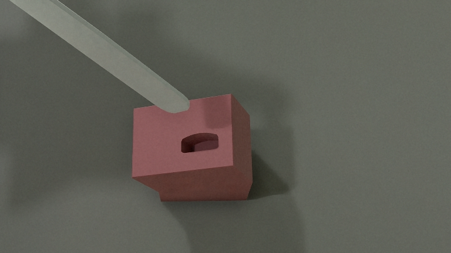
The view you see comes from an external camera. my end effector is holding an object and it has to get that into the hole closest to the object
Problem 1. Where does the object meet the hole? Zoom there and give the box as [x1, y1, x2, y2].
[110, 50, 270, 210]
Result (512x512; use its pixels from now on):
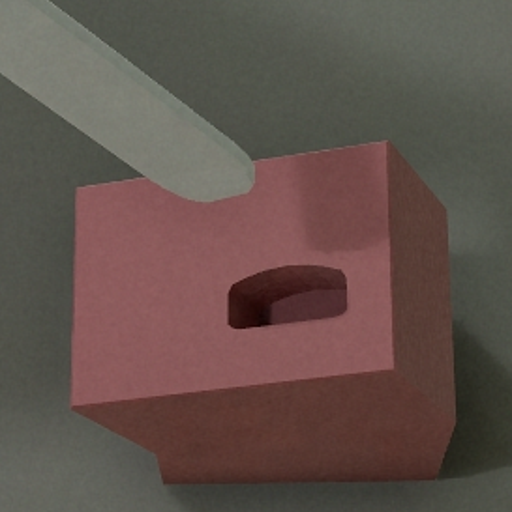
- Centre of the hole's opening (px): [286, 294]
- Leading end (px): [228, 188]
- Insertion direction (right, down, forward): [0.31, 0.31, 0.90]
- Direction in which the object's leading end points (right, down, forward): [0.49, 0.38, 0.78]
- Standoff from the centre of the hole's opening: 29.7 mm
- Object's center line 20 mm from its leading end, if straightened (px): [155, 123]
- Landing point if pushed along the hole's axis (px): [316, 268]
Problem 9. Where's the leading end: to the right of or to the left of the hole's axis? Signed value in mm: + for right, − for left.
4.0
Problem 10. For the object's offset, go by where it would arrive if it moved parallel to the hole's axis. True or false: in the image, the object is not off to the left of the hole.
True
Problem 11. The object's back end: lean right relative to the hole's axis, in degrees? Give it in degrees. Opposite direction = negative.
-11
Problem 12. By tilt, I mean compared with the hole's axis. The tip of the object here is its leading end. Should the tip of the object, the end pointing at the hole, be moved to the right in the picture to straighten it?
No
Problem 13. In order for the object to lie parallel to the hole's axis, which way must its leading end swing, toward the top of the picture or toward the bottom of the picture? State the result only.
Up
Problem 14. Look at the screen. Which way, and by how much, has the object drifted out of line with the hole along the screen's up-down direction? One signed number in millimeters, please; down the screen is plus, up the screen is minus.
-3.1 mm
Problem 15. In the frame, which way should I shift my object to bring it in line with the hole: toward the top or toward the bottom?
bottom
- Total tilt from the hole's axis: 13 degrees
